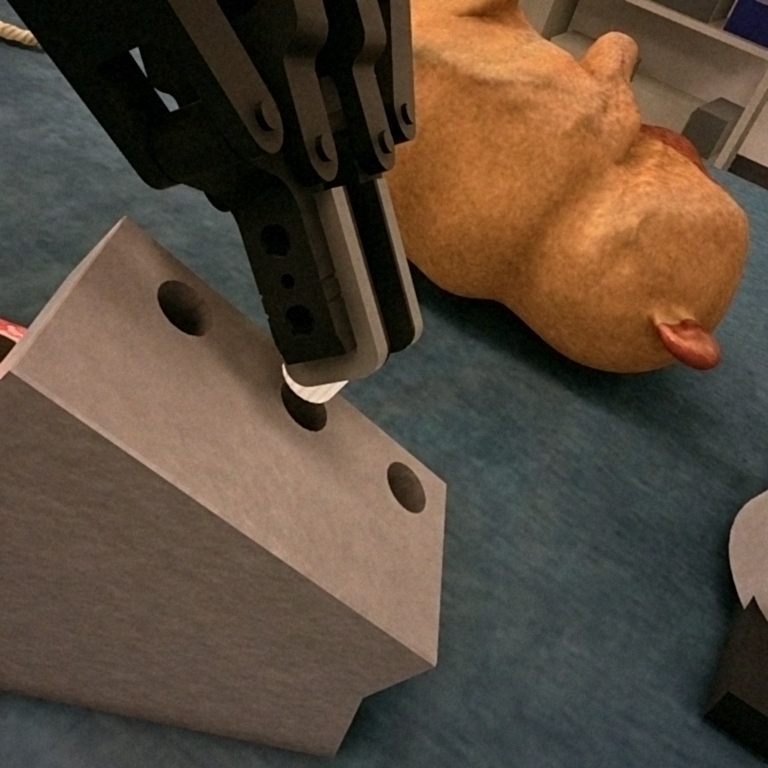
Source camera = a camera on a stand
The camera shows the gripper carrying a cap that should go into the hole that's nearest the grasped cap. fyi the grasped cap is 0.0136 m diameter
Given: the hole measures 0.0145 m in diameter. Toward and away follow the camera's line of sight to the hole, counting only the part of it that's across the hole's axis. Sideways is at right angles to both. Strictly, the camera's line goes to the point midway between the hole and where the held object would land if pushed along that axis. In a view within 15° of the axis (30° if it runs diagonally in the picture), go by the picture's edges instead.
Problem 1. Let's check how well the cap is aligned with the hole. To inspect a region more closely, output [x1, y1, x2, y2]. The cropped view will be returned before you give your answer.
[210, 310, 360, 460]
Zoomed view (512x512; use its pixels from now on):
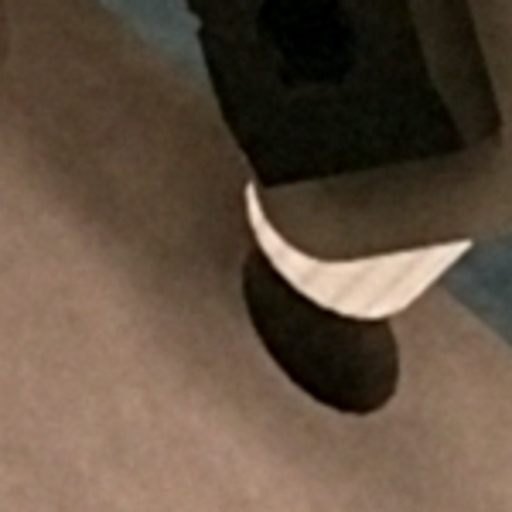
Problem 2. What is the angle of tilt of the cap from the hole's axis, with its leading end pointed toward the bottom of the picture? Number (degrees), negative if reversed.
7
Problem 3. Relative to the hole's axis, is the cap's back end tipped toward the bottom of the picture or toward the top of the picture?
up
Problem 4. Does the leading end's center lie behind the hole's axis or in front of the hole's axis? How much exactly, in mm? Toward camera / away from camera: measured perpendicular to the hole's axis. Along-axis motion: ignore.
in front, 3.1 mm
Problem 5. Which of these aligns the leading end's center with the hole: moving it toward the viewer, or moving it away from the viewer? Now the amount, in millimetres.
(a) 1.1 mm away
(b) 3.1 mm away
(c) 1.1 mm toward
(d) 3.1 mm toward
b
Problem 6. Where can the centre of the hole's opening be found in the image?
(322, 322)
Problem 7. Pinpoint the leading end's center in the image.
(320, 245)
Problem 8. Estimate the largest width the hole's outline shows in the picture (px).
209 px
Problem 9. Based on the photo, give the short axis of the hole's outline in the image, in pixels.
120 px
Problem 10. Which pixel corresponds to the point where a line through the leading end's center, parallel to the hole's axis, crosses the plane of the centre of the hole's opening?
(264, 286)
